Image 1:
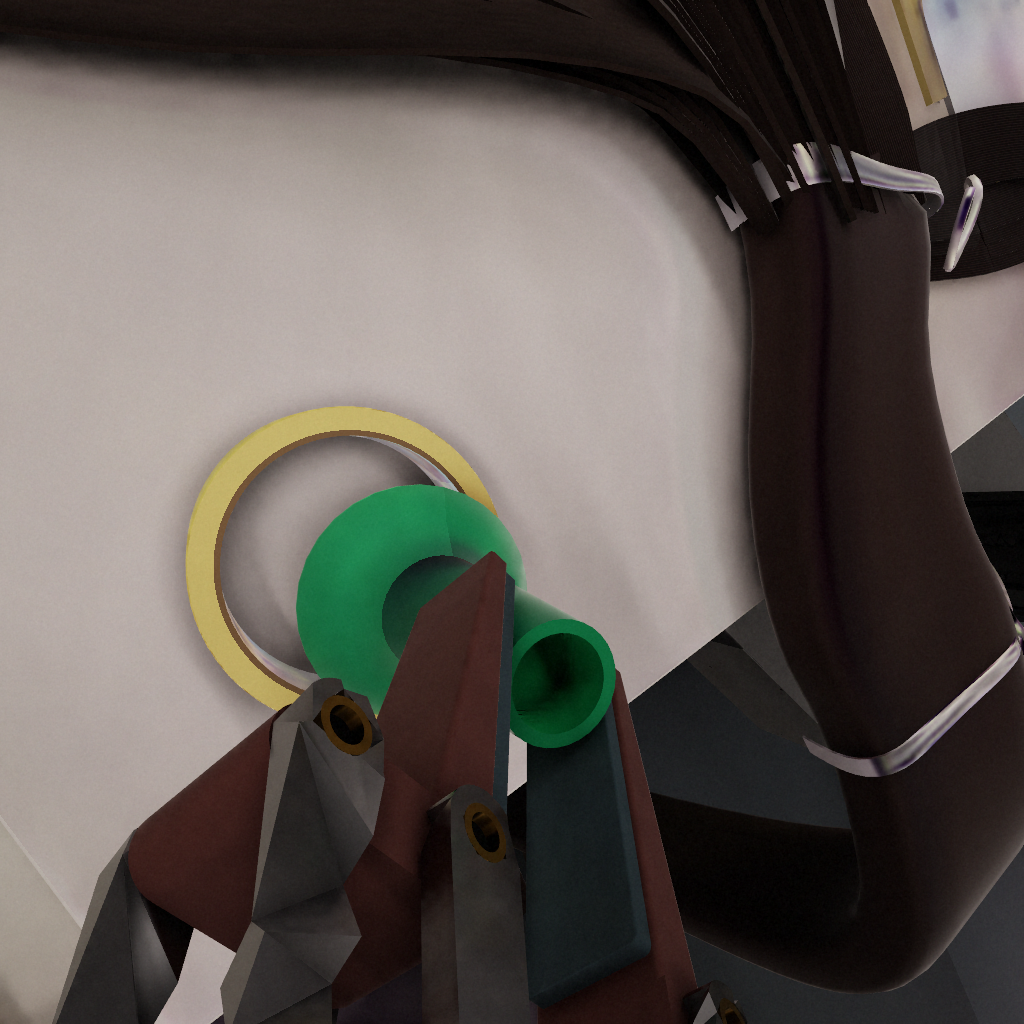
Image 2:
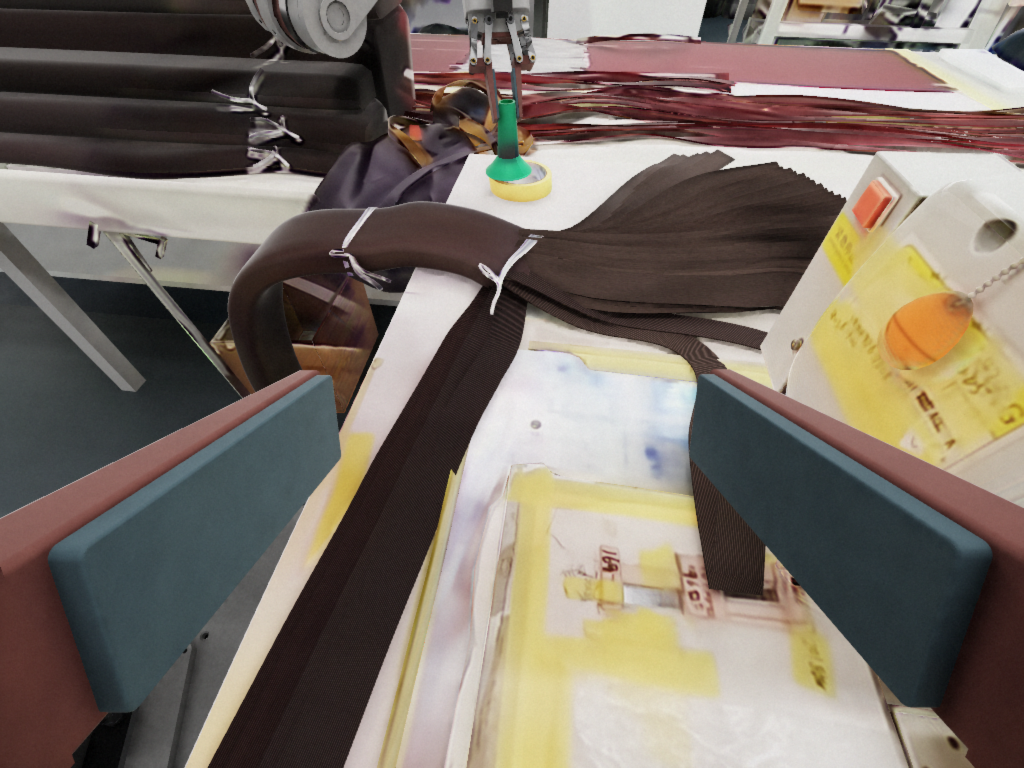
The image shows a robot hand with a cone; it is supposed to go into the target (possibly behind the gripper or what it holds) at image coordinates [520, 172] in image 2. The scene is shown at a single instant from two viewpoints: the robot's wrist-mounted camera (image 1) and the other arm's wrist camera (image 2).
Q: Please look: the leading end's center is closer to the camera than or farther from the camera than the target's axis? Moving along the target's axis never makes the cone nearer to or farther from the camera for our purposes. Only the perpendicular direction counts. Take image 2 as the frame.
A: Closer
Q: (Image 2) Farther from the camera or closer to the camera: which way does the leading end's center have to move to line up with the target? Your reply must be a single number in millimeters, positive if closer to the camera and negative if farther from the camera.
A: -6.3
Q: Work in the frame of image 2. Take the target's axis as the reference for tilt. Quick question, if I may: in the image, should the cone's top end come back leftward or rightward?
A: It should come back 2° rightward.
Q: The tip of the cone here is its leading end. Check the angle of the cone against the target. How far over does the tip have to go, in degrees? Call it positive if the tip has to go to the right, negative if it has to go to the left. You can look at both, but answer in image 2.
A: -2°
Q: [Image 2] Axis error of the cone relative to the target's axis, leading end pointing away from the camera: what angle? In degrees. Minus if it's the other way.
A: -2
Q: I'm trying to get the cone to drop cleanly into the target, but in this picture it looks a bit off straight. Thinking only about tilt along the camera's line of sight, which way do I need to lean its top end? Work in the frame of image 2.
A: Toward the camera
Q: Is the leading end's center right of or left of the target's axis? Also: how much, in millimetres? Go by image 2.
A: 17.2 mm left
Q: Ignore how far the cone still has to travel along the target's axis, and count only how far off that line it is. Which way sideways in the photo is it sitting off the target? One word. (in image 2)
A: left
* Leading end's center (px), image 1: [417, 600]
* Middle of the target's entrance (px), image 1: [363, 566]
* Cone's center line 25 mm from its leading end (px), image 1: [441, 616]
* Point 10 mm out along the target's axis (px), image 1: [369, 569]
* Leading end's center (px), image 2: [508, 171]
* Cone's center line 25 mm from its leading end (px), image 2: [508, 153]
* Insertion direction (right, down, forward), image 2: [0.00, 0.66, 0.75]
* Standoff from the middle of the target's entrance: 4.4 mm
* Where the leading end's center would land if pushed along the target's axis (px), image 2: [508, 174]
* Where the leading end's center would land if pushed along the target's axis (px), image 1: [413, 598]
